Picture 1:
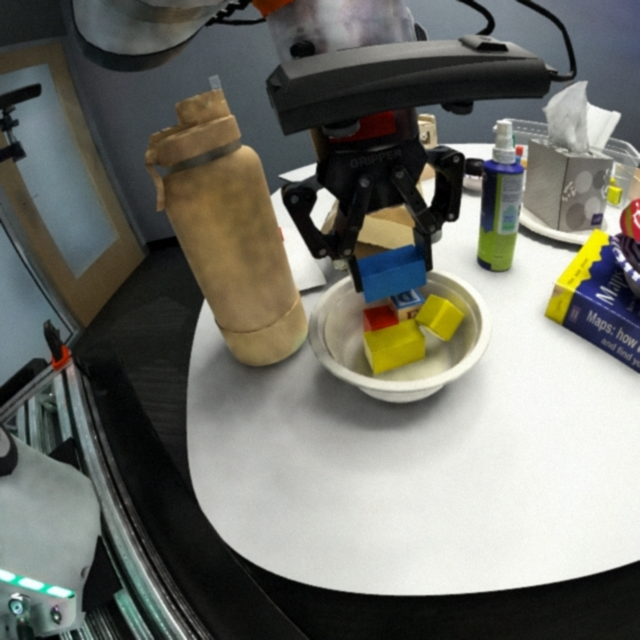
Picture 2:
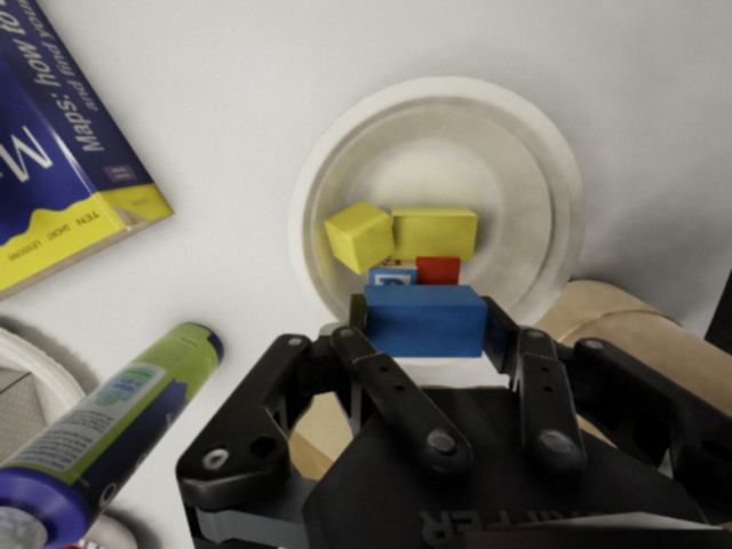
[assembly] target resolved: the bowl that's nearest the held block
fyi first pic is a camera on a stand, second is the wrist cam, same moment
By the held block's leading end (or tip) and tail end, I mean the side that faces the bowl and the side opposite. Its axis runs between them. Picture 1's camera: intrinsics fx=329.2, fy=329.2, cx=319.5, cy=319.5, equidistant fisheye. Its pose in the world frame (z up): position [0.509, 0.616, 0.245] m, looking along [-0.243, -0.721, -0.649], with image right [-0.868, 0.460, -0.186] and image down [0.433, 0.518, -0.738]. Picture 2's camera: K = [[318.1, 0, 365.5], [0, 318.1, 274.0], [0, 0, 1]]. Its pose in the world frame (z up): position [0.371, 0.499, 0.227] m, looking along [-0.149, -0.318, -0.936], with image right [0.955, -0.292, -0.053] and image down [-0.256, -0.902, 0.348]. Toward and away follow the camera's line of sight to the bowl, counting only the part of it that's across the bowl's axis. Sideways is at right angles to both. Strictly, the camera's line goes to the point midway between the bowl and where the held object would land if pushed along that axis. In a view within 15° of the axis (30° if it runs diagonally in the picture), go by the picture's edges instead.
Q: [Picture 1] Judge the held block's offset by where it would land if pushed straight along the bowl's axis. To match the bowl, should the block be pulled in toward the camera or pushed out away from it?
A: Pulled in
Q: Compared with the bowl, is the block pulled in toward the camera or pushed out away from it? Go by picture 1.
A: Pushed out
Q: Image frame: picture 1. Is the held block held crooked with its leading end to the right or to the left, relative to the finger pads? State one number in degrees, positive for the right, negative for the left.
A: -1
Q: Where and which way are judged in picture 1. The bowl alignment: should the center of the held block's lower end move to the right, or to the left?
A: right
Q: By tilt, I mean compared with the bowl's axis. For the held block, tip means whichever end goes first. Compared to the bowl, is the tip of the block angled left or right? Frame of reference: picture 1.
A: Right.
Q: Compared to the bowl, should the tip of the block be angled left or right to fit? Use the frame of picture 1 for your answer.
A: Left.
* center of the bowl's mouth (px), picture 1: (399,314)
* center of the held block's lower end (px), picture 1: (391,285)
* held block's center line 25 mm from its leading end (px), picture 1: (388,263)
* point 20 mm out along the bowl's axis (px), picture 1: (398,295)
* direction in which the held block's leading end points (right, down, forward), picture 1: [0.23, 0.70, 0.68]
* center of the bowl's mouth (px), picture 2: (431,244)
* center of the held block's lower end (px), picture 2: (415,308)
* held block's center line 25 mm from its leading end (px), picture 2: (423,329)
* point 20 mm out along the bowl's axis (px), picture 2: (437,255)
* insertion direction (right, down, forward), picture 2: [0.05, -0.35, 0.94]
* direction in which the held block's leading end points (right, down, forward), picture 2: [0.00, -0.32, 0.95]
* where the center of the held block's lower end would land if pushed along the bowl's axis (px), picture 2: (415,305)
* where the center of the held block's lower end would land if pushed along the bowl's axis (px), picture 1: (391,288)
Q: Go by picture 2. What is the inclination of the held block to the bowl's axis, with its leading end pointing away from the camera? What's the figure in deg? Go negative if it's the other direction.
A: +1
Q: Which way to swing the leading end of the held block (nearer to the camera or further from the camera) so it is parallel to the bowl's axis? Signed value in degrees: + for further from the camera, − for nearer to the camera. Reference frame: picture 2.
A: -1
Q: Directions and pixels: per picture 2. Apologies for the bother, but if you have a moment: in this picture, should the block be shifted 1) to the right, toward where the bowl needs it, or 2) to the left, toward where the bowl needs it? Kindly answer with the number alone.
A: 1
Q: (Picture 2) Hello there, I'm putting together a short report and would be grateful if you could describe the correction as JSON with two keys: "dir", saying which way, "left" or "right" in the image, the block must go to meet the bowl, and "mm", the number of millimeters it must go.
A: {"dir": "right", "mm": 18.9}
